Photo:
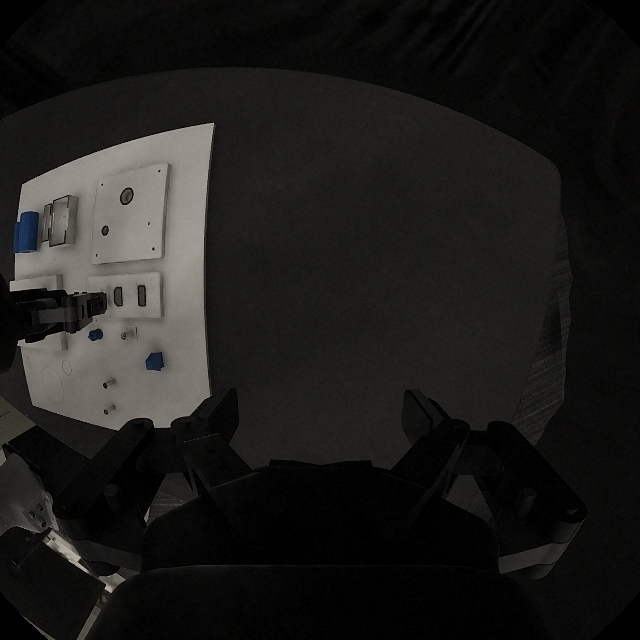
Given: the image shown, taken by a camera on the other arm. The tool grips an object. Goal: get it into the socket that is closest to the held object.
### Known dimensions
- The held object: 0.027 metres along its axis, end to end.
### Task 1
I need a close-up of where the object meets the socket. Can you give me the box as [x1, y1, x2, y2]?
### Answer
[70, 260, 170, 360]
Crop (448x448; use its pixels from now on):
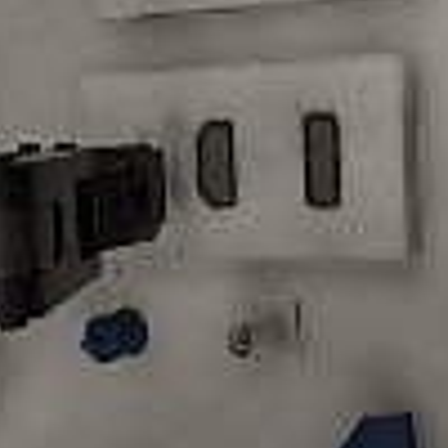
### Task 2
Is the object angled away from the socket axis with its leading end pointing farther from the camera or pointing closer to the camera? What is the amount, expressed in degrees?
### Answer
0.3° farther
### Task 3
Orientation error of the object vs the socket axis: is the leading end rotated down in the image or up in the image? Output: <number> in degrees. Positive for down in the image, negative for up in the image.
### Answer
-1.4
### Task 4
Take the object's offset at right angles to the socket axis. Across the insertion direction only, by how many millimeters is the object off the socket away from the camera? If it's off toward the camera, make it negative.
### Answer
-4.8 mm
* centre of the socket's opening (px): (215, 164)
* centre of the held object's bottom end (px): (154, 185)
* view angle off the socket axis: 40.2°
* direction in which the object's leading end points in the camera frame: [0.00, -0.16, 0.99]
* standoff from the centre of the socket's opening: 31.1 mm
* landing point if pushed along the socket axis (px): (229, 174)
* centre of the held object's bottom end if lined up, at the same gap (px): (139, 173)
